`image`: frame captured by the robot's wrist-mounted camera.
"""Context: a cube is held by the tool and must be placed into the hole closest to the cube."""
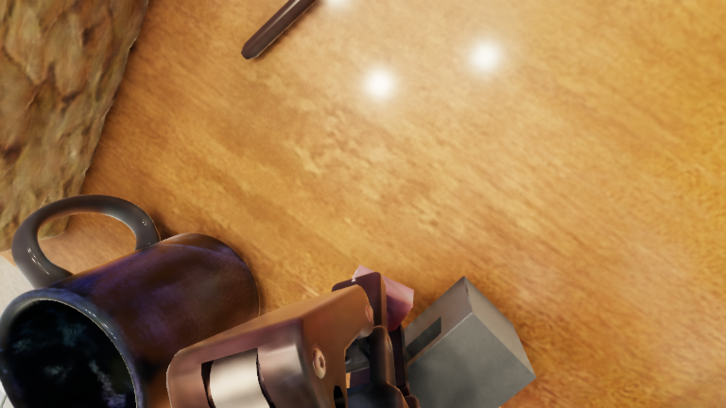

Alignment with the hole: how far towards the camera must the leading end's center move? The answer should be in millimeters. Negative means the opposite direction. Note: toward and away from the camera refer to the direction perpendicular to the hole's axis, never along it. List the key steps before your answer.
Leading end at (398, 318), hole at (421, 341)
Gap along the axis ≈ 14.9 mm
Pushed straight in, it lands at (422, 342)
Its miss has a component of 2.1 px closer to the camera
Scale that way ≈ 0.63 px/mm
Offset = 2.1 / 0.63 = 3.3 mm
So: -3.3
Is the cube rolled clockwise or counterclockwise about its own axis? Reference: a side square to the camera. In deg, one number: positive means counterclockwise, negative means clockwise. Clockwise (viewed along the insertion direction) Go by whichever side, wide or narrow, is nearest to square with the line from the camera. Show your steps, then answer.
Across its leading end, its midline runs from (384, 337) to (413, 297)
Square to the camera, that would run from (384, 341) to (412, 295)
So it's rolled about 23° clockwise
So: -23
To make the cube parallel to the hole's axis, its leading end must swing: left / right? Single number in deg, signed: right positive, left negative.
-13
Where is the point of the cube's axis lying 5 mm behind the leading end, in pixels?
(389, 311)
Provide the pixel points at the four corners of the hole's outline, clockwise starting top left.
(403, 348), (441, 316), (441, 333), (400, 369)
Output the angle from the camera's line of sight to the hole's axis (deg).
75 degrees
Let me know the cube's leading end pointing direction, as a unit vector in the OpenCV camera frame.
[0.84, 0.54, -0.02]
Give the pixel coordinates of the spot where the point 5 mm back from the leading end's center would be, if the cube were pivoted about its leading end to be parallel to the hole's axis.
(390, 309)
